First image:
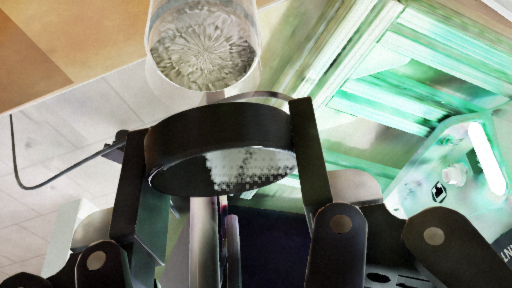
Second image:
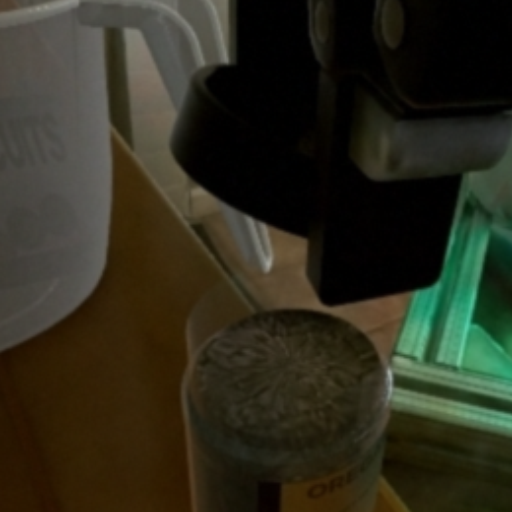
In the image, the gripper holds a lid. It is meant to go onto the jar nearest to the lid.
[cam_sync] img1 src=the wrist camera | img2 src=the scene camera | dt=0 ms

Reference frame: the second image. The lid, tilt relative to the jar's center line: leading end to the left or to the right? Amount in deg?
Left, 18 degrees
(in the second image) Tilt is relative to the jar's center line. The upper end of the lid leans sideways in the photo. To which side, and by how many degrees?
Right, 18°
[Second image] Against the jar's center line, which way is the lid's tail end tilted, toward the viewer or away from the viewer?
Away
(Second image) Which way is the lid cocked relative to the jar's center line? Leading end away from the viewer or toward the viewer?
Toward
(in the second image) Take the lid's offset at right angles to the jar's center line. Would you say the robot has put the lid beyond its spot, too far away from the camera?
Yes
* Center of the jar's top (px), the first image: [204, 53]
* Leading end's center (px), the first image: [220, 137]
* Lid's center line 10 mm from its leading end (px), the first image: [225, 168]
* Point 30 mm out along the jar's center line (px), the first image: [204, 110]
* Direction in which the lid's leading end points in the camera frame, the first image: [-0.16, -0.92, 0.36]
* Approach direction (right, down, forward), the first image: [-0.08, -0.75, 0.65]
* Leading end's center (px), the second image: [298, 181]
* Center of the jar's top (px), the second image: [292, 366]
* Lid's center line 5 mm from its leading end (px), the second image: [307, 157]
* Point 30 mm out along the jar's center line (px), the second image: [296, 249]
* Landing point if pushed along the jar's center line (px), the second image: [291, 349]
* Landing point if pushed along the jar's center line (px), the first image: [217, 53]
